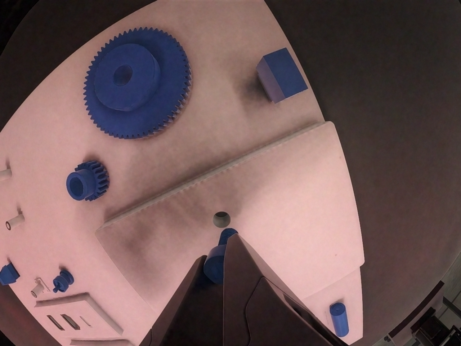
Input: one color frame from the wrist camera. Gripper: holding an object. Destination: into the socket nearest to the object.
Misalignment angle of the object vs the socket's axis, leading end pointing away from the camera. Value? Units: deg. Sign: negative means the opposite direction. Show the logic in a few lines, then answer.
Leading end at (229, 235)
20 mm back along its center line: (225, 258)
If it were straight, that would be at (233, 260)
The difference has a component of 2.1 px nearer to the camera
At about 2.14 px/mm, that's 2.1 / 2.14 = 1.0 mm
Its rear end leans asin(1.0 / 20) = 3° that way, so its leading end points further from the camera
Answer: 3
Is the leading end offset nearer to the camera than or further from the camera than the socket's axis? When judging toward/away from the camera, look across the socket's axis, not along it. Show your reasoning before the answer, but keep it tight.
Leading end at (229, 235), socket at (221, 219)
Gap along the axis ≈ 11.8 mm
Pushed straight in, it lands at (228, 224)
Its miss has a component of 5.4 px further from the camera
Scale that way ≈ 1.77 px/mm
Offset = 5.4 / 1.77 = 3.1 mm
Answer: Further
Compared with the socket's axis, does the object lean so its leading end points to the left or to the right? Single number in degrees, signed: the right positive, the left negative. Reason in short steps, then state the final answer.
Leading end at (229, 235)
20 mm back along its center line: (225, 258)
If it were straight, that would be at (233, 260)
The difference has a component of 7.7 px to the left
At about 2.69 px/mm, that's 7.7 / 2.69 = 2.9 mm
Its rear end leans asin(2.9 / 20) = 8° that way, so its leading end points to the right
Answer: 8
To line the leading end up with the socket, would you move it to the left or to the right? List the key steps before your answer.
Leading end at (229, 235), socket at (221, 219)
Gap along the axis ≈ 11.8 mm
Pushed straight in, it lands at (228, 224)
Its miss has a component of 6.3 px to the right
Scale that way ≈ 1.96 px/mm
Offset = 6.3 / 1.96 = 3.2 mm
Answer: Left
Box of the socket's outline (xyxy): [212, 211, 230, 227]
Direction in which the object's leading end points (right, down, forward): [0.08, -0.15, 0.99]
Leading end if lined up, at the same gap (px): (222, 230)
